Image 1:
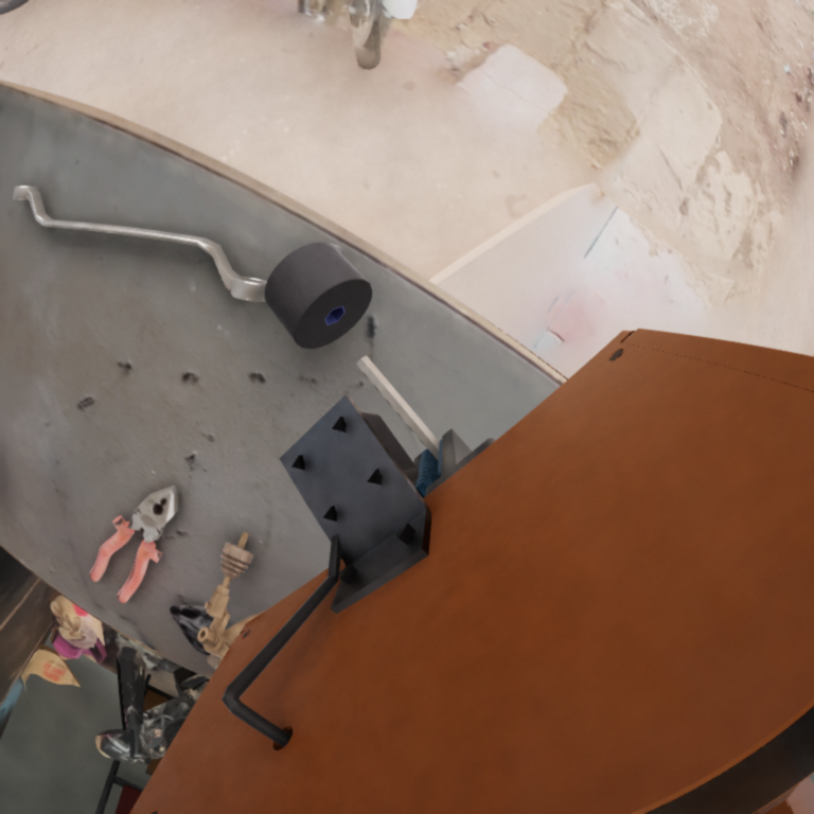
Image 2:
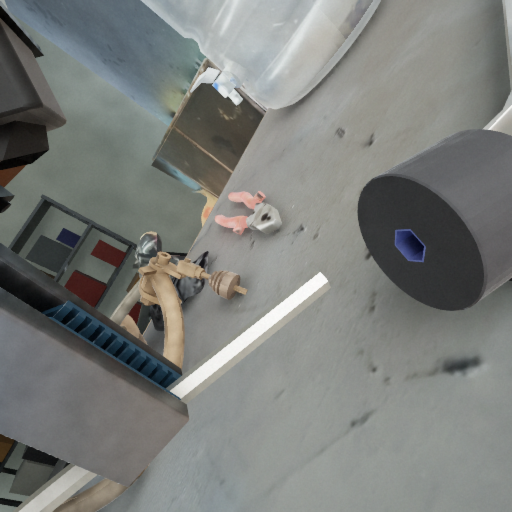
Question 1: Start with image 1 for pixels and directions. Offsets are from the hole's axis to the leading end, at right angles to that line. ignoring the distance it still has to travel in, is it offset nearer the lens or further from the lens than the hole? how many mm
nearer the lens, 3.5 mm
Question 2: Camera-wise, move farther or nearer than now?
Farther
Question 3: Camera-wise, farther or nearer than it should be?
Nearer
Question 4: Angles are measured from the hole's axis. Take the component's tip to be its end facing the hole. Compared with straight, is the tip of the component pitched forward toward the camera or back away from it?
The tip is pitched forward toward the camera.
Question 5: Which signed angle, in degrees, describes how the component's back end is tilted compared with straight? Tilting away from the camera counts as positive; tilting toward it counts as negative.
+9°
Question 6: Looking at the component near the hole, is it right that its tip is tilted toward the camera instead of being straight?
Yes
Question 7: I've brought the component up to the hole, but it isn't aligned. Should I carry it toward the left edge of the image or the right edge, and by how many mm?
The right edge, 4.4 mm
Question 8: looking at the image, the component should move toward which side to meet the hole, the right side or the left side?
the right side
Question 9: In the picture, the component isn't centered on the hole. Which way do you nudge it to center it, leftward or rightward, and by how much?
Rightward, 4.4 mm
